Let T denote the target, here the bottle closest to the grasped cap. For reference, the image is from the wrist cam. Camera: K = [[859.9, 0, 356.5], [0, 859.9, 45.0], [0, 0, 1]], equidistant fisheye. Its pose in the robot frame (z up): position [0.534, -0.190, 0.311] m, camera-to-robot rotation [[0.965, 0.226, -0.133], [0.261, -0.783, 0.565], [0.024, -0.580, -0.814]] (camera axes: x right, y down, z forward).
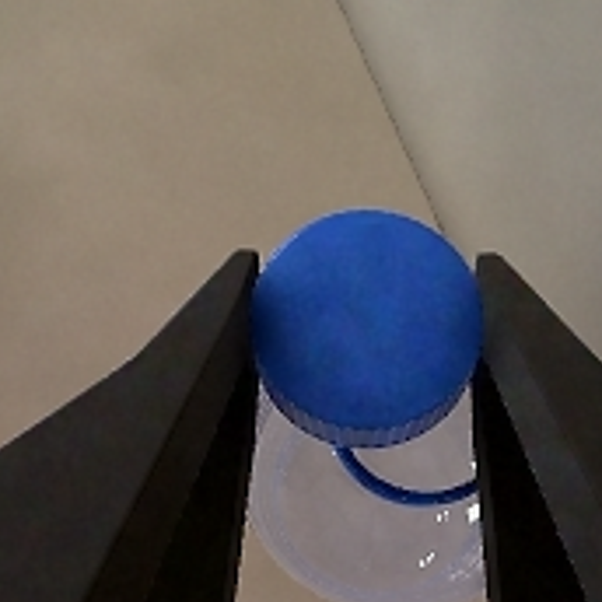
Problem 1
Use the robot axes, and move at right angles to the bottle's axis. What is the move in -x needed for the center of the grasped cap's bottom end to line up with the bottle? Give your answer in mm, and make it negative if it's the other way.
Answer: -10.9

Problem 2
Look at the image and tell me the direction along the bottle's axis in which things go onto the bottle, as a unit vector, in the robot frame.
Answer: [0.00, 0.00, -1.00]

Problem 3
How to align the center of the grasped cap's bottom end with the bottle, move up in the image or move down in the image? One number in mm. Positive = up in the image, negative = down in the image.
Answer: -5.9

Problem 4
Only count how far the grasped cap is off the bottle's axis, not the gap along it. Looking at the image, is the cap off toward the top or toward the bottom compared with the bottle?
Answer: It's off toward the top of the image.

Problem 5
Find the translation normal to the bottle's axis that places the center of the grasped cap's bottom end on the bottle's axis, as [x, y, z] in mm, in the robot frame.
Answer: [10.9, -3.2, 0.0]
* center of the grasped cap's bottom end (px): (365, 341)
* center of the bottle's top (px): (434, 393)
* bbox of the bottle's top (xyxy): [341, 307, 526, 483]
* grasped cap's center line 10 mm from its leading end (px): (367, 319)
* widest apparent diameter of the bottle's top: 185 px
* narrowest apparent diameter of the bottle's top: 174 px
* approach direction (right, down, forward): [-0.02, 0.58, 0.81]
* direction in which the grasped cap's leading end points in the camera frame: [-0.01, 0.58, 0.82]

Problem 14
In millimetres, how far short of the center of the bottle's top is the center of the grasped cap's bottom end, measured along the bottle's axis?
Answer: Can't tell exactly from nearly end-on: roughly 0 to 11 mm. A look from the side would help.
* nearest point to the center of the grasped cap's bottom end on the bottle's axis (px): (439, 383)
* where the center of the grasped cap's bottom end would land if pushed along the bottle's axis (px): (363, 353)
